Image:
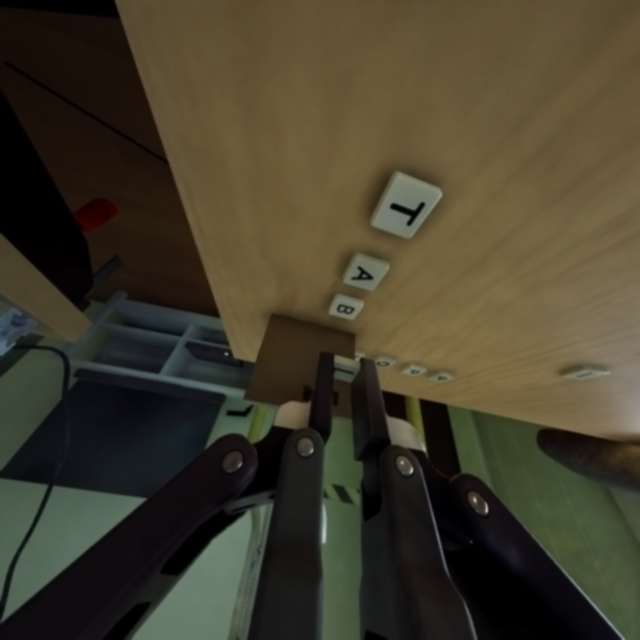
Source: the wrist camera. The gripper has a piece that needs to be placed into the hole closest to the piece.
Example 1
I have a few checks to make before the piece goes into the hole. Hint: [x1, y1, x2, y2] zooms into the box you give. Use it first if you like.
[290, 340, 390, 440]
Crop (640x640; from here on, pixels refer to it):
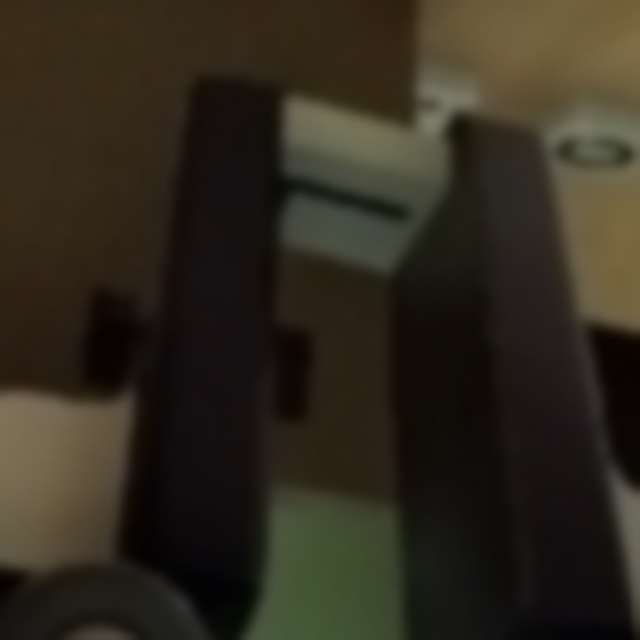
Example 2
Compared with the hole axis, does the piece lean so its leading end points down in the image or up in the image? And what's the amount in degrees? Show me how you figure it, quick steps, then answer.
Leading end at (312, 232)
10 mm back along its center line: (338, 185)
If it were straight, that would be at (354, 198)
The difference has a component of 12.5 px up in the image
At about 12.26 px/mm, that's 12.5 / 12.26 = 1.0 mm
Its back end leans asin(1.0 / 10) = 6° that way, so its leading end points down in the image
Final answer: 6 degrees down
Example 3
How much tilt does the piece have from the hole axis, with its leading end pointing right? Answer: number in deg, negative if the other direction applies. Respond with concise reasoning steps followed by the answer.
Leading end at (312, 232)
10 mm back along its center line: (338, 185)
If it were straight, that would be at (354, 198)
The difference has a component of 14.8 px left
At about 11.69 px/mm, that's 14.8 / 11.69 = 1.3 mm
Its back end leans asin(1.3 / 10) = 7° that way, so its leading end points right
Final answer: +7
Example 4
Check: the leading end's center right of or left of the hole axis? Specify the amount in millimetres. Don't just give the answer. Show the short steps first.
Leading end at (312, 232), hole at (199, 356)
Gap along the axis ≈ 26.5 mm
Pushed straight in, it lands at (227, 300)
Its miss has a component of 28.9 px right
Scale that way ≈ 9.32 px/mm
Offset = 28.9 / 9.32 = 3.1 mm
Final answer: 3.1 mm right
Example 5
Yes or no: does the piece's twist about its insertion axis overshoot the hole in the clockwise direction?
Yes
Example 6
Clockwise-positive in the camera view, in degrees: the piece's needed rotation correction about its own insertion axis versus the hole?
-7°
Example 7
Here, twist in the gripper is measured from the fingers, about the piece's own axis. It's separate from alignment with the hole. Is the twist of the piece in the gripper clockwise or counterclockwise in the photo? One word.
clockwise
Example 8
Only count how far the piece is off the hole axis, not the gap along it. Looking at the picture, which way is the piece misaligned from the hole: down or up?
Up
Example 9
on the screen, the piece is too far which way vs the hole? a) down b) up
b
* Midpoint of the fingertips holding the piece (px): (338, 179)
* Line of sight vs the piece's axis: 25 degrees
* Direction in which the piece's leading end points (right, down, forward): [-0.13, 0.61, 0.78]
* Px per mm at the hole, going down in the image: 10.4
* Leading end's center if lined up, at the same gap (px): (281, 296)
